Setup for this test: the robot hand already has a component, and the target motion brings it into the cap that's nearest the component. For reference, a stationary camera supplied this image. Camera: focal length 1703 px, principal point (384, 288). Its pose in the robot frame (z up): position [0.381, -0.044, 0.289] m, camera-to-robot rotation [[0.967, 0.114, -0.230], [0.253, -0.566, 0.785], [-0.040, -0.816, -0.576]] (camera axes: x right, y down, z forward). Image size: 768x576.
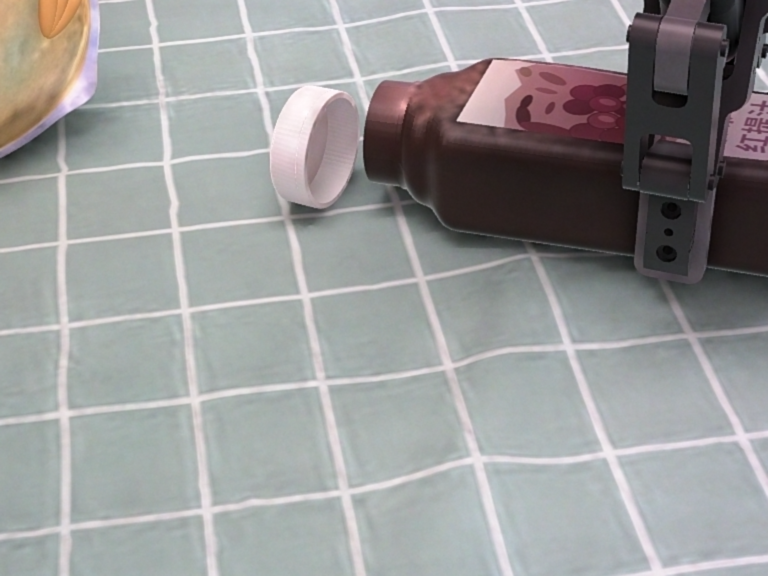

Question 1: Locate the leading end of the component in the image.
(380, 131)

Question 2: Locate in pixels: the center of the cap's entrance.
(332, 150)

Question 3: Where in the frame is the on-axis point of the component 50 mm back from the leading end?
(520, 149)

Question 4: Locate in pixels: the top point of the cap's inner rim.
(344, 97)

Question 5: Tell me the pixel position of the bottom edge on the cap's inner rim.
(321, 203)

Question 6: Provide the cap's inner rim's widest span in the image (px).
107 px

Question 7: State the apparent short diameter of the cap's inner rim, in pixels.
46 px

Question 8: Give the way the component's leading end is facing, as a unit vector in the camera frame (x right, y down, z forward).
[-0.94, -0.15, 0.30]

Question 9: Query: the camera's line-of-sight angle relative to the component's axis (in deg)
72°

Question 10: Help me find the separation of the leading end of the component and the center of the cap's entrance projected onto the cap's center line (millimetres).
11.2 mm

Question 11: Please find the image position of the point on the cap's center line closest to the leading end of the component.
(361, 157)

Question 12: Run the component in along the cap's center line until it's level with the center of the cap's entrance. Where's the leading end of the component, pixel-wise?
(351, 124)

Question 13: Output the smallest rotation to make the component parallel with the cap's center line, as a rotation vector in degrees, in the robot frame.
[0, 1, -7]

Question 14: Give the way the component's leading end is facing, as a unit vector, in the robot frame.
[-1.00, 0.08, -0.01]

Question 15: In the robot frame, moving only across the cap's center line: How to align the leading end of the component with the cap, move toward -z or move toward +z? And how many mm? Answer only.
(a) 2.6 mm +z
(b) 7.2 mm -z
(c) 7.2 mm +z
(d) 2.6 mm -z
d

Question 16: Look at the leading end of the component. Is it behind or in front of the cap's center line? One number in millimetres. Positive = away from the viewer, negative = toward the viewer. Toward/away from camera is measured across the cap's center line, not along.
10.3

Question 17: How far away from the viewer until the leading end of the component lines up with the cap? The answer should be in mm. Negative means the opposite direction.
-10.3

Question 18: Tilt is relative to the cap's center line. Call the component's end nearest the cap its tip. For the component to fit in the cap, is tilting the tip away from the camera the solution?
Yes

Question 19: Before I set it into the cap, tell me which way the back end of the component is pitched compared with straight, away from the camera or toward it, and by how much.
Away from the camera by 6°

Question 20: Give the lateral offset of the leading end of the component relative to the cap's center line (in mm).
14.4 mm

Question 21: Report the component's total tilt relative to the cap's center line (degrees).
7°
